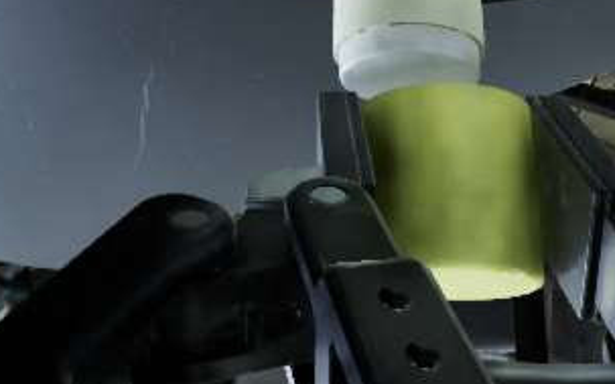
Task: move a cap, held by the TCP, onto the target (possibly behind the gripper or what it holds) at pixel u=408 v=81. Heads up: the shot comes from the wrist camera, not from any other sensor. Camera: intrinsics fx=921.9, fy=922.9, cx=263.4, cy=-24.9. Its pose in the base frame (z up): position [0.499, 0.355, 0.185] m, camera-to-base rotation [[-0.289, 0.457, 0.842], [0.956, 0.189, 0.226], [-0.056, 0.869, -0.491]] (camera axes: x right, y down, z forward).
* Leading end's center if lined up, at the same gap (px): (409, 103)
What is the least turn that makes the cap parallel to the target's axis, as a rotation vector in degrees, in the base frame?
[1, -1, 0]
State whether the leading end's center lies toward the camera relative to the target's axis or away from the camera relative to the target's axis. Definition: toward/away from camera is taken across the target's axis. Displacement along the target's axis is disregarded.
Away
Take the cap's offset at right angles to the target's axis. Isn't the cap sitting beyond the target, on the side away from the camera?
Yes
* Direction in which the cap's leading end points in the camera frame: [0.05, -0.88, 0.47]
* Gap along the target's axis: 4.2 mm
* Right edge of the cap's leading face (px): (529, 112)
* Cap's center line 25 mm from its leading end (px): (449, 256)
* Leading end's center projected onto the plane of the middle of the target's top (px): (441, 91)
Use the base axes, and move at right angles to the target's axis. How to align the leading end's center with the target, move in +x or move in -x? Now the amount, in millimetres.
-x, 2.0 mm
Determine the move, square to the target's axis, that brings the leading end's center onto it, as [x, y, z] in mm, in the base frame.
[-2.0, -7.4, 0.0]
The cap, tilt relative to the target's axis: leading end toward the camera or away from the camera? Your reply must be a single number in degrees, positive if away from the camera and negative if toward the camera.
-1
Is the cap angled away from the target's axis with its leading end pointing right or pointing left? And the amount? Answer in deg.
0 degrees
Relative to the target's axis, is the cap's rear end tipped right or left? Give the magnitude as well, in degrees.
0 degrees
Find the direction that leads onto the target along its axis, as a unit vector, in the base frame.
[0.00, 0.00, -1.00]
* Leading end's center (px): (442, 113)
